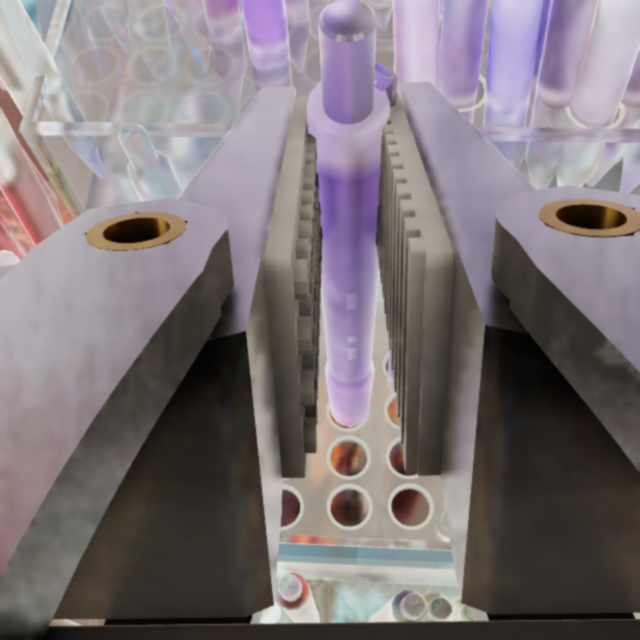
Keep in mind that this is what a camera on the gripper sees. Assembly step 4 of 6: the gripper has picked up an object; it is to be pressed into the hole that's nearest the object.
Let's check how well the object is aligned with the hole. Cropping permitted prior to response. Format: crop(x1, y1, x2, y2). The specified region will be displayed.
crop(270, 350, 410, 490)
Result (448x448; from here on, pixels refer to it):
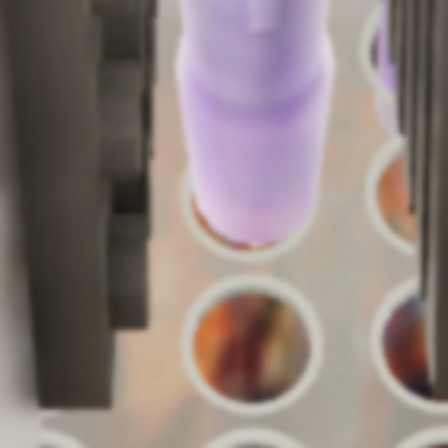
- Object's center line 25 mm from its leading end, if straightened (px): (255, 149)
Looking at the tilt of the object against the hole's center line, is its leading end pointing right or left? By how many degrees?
0°
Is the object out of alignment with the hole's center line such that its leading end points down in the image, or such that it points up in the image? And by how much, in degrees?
0°
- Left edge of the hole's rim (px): (191, 343)
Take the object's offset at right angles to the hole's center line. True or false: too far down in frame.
False
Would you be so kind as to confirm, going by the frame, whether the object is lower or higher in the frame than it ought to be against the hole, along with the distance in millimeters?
Higher, 4.0 mm
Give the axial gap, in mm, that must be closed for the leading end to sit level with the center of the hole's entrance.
Hard to tell from nearly end-on: probably 16 to 39 mm. A side view would help.
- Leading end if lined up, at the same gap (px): (251, 283)
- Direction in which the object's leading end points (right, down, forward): [0.04, 0.42, 0.91]
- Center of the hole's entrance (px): (251, 343)
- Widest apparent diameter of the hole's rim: 120 px
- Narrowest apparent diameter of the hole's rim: 117 px
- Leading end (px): (256, 239)
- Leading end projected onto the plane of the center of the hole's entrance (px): (256, 302)
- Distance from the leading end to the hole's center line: 4.1 mm
